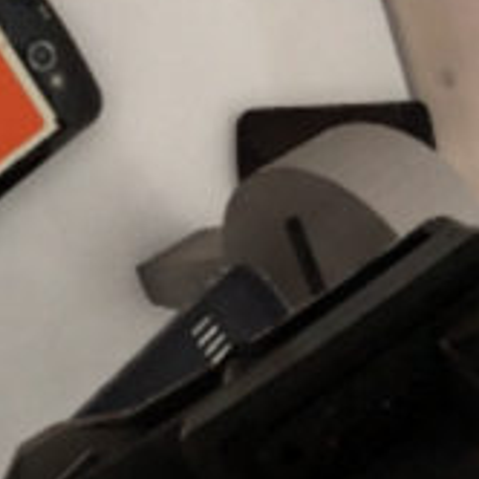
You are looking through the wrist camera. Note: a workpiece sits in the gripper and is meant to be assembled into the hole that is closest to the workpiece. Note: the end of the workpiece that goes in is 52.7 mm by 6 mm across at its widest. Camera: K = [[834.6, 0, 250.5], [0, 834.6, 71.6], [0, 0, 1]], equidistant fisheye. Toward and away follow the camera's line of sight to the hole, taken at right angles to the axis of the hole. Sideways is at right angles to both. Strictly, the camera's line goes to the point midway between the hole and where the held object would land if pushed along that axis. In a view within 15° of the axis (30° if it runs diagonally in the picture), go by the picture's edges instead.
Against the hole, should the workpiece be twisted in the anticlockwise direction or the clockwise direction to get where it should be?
clockwise
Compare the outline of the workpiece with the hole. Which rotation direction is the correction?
Clockwise
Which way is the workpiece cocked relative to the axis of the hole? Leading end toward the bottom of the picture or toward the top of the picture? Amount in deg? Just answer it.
10.1° up
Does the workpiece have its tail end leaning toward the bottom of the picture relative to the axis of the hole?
yes
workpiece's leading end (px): (292, 319)
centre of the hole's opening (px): (321, 297)
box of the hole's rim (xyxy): [285, 216, 357, 372]
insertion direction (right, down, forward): [0.69, -0.32, 0.65]
